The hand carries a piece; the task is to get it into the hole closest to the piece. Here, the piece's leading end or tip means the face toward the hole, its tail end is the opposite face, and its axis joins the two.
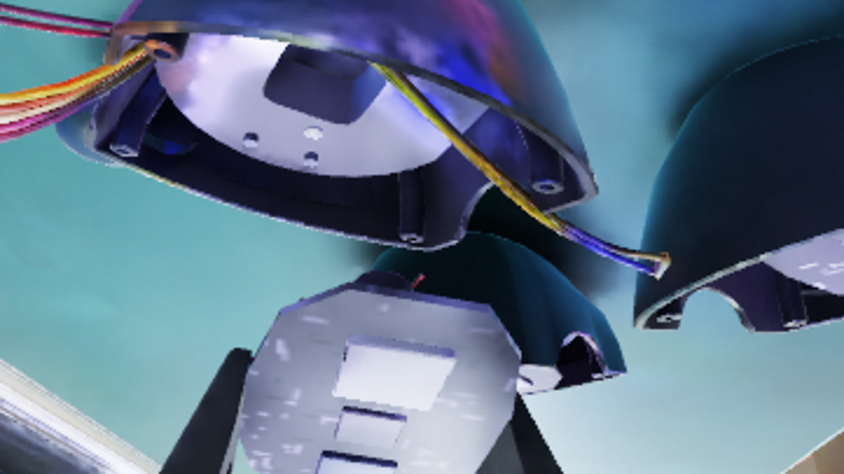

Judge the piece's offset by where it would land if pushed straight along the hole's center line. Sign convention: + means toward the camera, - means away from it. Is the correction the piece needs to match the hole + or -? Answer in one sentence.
The correction is +.

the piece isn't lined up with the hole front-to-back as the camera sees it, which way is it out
back, away from the camera

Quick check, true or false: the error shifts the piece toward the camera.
False

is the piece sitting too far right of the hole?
yes

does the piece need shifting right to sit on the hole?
no

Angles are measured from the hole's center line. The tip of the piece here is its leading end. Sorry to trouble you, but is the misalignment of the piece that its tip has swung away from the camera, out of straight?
Yes
